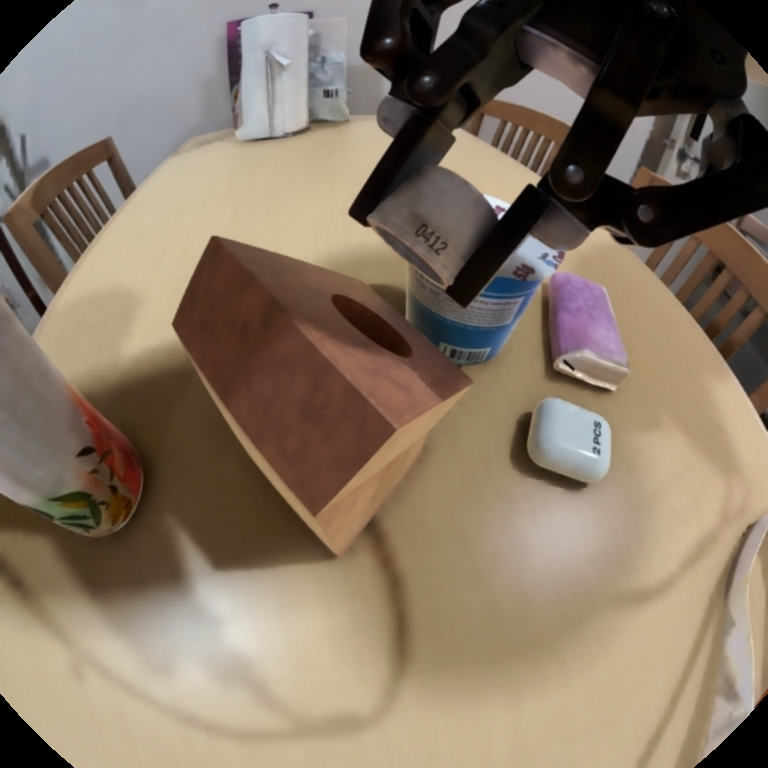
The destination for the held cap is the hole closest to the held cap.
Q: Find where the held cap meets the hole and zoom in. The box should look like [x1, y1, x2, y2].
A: [210, 160, 480, 430]
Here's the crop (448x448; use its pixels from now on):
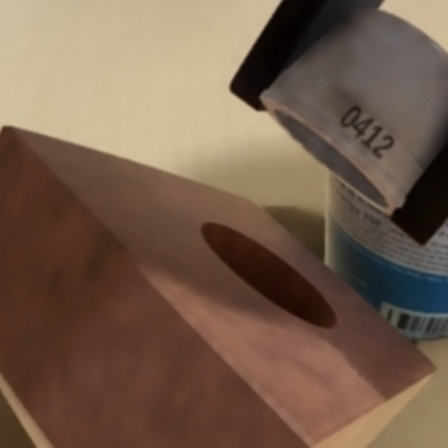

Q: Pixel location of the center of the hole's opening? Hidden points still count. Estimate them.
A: (271, 272)

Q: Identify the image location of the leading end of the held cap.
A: (331, 159)

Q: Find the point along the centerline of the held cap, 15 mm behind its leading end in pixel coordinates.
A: (387, 97)

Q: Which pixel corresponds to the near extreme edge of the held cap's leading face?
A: (339, 146)

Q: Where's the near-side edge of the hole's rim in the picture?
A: (258, 292)

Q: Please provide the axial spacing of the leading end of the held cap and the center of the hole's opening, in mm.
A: 24.9

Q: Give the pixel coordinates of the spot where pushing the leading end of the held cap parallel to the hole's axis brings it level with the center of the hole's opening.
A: (246, 270)

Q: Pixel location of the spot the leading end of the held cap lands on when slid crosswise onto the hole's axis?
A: (349, 172)

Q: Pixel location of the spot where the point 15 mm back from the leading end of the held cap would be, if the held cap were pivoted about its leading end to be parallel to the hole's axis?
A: (384, 91)

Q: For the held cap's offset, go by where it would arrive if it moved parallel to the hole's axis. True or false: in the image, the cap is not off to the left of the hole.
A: False

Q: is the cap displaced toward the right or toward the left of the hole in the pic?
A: toward the left

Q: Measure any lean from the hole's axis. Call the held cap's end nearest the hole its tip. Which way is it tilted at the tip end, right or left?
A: left

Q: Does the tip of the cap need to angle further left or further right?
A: Further right

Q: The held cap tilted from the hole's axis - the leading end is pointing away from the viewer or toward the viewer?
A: Toward

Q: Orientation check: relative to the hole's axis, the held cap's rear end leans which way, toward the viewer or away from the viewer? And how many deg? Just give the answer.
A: 9° away

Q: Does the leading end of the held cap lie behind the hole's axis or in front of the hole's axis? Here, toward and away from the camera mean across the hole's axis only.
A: In front

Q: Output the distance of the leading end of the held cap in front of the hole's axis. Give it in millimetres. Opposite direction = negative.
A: 10.0
